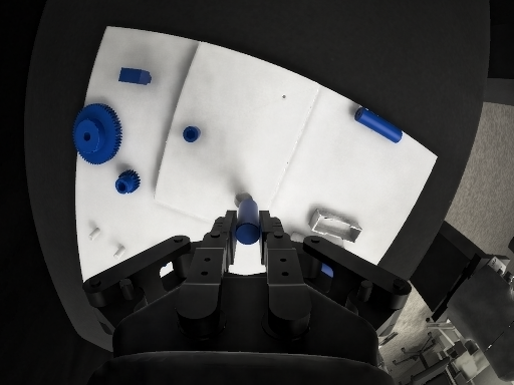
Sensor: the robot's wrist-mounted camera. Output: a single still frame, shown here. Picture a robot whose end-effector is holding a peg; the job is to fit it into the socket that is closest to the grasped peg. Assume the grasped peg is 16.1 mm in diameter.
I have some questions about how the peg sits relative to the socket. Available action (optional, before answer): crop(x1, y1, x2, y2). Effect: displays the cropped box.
crop(190, 160, 300, 270)
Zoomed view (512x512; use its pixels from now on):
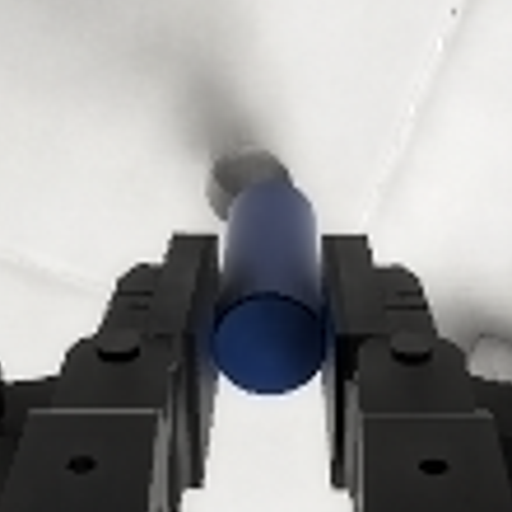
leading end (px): (272, 221)
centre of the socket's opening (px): (248, 189)
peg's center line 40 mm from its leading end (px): (269, 318)
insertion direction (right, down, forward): [-0.01, -0.36, 0.93]
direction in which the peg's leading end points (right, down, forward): [-0.03, -0.29, 0.96]
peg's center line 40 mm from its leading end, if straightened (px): (266, 337)
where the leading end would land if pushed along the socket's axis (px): (273, 193)
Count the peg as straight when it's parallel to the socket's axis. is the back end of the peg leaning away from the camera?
no
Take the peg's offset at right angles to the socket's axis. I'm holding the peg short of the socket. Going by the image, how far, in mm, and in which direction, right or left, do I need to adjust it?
4.9 mm, left
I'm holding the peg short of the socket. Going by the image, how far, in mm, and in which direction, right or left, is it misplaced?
4.9 mm, right
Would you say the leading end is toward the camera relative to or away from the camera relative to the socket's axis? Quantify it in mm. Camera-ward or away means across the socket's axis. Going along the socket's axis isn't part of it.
away, 0.5 mm
